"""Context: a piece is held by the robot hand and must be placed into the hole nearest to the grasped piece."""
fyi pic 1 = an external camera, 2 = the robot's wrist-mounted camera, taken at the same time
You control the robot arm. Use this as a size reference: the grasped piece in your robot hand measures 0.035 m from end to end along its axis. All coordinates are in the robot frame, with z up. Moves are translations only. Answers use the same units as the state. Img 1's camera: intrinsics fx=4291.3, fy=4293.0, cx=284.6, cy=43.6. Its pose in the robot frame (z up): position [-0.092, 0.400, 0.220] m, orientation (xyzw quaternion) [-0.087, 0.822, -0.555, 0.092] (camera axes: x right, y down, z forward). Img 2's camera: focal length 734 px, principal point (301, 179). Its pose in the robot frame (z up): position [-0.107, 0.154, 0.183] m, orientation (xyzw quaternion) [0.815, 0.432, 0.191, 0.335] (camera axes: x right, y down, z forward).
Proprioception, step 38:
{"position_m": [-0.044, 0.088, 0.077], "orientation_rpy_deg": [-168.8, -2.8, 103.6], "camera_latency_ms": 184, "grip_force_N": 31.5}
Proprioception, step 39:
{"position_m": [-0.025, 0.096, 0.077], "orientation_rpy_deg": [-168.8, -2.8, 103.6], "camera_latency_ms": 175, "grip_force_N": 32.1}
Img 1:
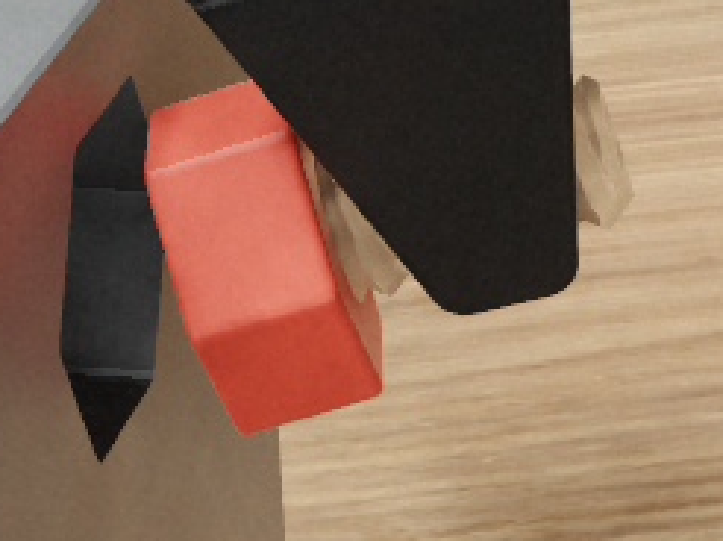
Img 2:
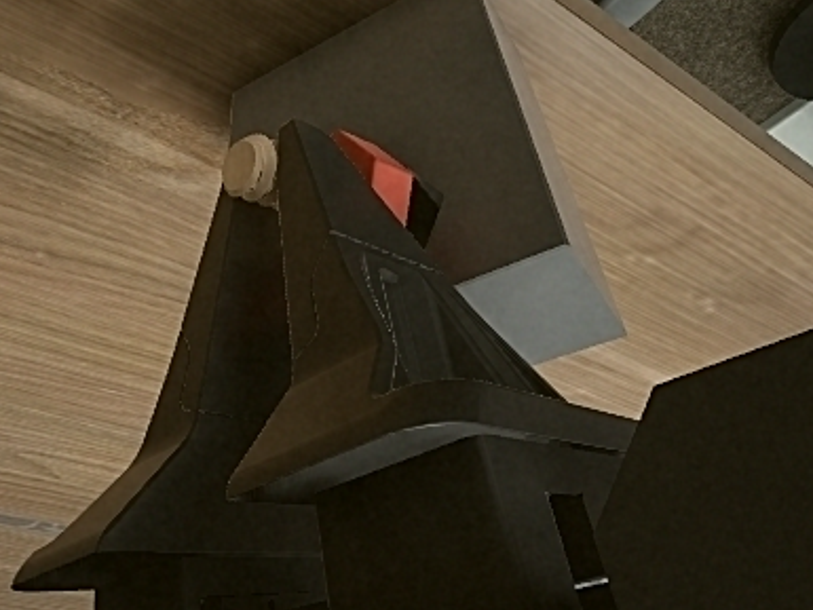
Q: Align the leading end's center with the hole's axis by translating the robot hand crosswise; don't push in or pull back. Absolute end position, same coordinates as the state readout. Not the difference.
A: [-0.025, 0.096, 0.077]
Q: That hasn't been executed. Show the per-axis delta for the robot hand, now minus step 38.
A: [0.019, 0.008, 0.000]
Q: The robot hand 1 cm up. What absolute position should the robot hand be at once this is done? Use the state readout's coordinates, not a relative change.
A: [-0.025, 0.096, 0.087]
